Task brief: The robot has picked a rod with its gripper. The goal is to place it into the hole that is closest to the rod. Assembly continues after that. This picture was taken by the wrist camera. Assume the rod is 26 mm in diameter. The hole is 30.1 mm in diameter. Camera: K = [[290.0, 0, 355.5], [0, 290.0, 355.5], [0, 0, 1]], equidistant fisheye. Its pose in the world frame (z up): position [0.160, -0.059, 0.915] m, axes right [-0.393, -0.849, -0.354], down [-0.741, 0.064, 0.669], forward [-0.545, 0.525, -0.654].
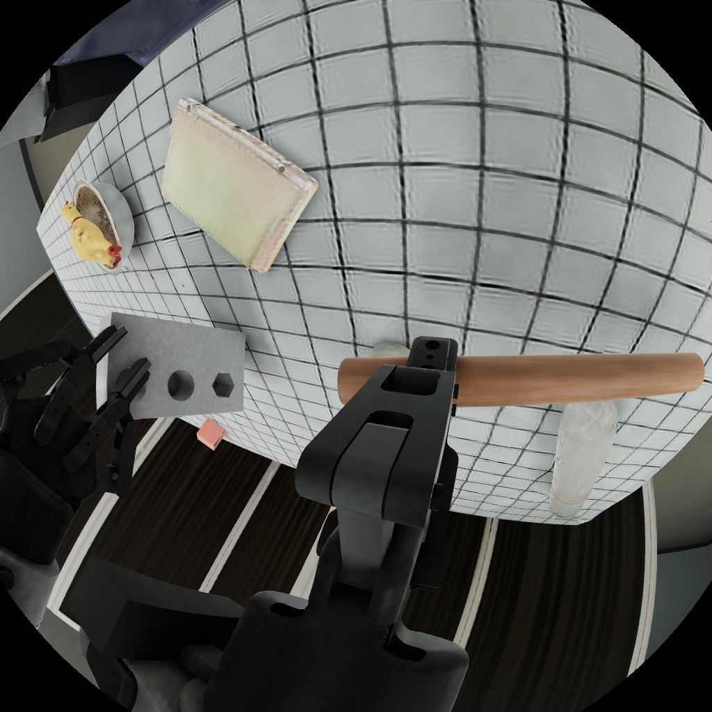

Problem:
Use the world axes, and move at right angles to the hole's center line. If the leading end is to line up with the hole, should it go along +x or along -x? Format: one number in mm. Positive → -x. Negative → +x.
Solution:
6.5
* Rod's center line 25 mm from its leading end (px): [389, 382]
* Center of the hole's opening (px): [181, 385]
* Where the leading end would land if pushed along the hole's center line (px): [184, 372]
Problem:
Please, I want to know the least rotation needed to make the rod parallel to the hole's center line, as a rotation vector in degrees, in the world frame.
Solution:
[-11, 1, 10]
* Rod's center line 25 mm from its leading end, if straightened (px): [386, 383]
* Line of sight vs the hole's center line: 27°
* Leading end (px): [343, 381]
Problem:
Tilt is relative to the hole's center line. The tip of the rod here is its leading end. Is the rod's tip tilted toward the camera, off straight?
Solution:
Yes.
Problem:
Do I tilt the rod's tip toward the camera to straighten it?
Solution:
No.
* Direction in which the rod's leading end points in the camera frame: [-0.97, 0.01, 0.24]
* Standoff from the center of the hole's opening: 178.9 mm
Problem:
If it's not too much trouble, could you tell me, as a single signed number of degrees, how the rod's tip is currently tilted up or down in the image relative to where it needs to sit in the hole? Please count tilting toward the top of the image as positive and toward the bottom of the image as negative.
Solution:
-2°
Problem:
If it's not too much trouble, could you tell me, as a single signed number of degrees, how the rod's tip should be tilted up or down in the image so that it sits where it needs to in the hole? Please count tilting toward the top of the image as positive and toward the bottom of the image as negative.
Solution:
+2°
